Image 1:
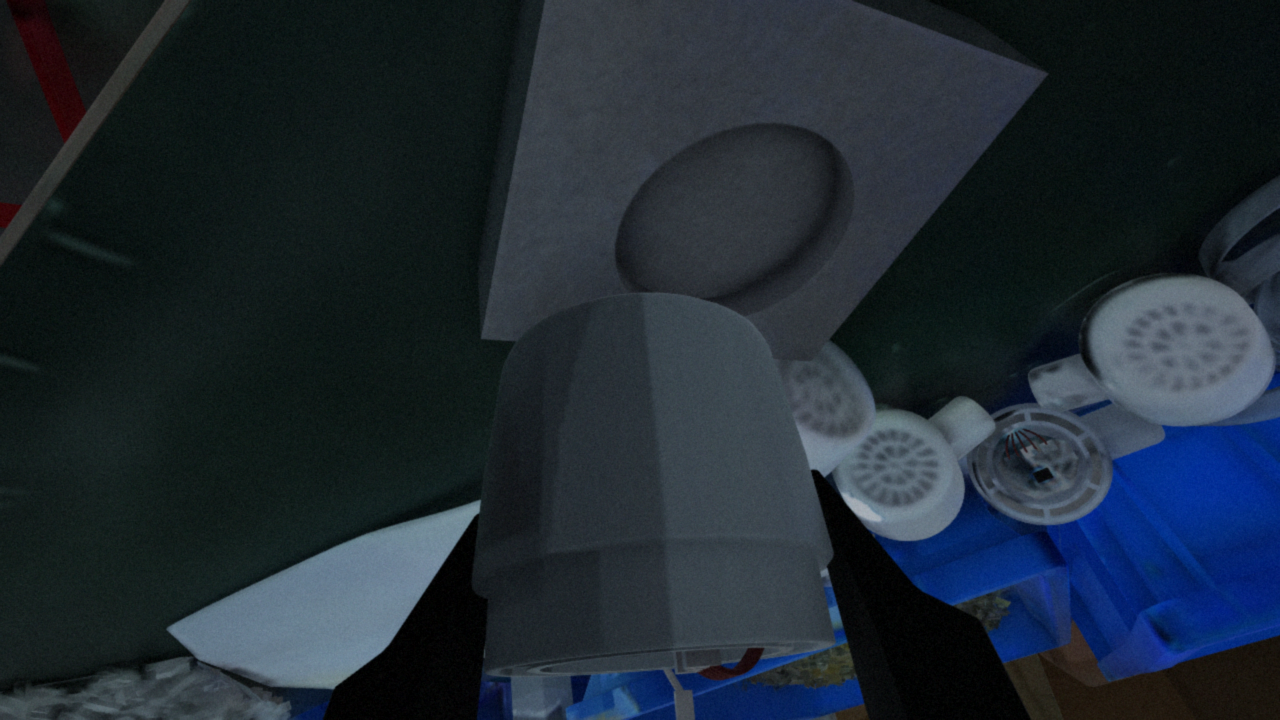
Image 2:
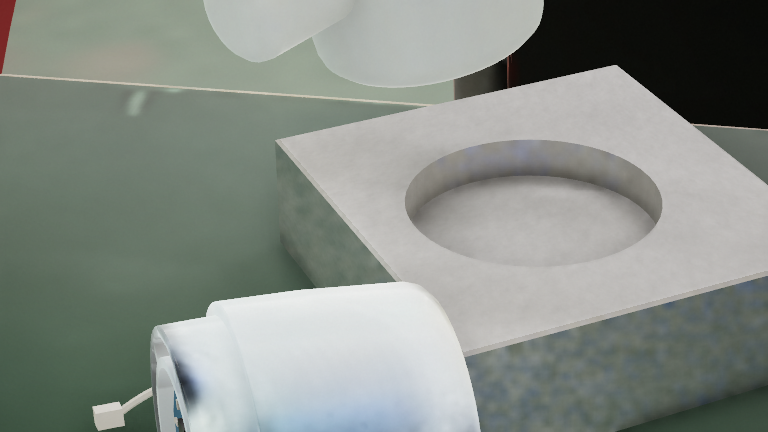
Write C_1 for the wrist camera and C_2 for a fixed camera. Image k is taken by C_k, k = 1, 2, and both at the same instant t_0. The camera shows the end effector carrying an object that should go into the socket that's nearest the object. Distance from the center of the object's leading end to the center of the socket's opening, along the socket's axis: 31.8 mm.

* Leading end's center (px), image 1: [636, 363]
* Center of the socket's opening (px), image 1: [735, 239]
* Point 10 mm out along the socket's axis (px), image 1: [748, 266]
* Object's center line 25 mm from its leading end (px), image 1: [645, 478]
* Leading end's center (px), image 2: [432, 39]
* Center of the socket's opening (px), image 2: [533, 199]
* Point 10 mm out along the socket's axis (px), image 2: [533, 162]
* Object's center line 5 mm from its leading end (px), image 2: [428, 20]
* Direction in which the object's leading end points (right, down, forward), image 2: [0.20, 0.85, 0.49]
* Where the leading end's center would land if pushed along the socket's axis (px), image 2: [433, 157]
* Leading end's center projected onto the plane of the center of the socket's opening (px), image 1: [610, 262]

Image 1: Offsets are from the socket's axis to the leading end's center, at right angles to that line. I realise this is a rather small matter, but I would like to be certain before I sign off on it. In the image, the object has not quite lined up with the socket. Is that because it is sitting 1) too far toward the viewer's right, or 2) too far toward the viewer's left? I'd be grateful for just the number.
2

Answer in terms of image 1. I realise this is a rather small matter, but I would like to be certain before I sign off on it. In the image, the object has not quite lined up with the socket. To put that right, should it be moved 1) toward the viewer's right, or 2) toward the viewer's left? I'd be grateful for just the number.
1

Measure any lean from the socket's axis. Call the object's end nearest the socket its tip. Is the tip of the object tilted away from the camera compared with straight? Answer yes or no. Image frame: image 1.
no

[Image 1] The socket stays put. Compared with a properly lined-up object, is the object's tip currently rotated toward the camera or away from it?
The tip is rotated 5° toward the camera.

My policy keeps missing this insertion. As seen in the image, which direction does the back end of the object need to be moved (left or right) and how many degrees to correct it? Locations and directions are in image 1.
Right, 9 degrees

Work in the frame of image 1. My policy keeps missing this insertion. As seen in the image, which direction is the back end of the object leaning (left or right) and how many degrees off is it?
Left, 9 degrees
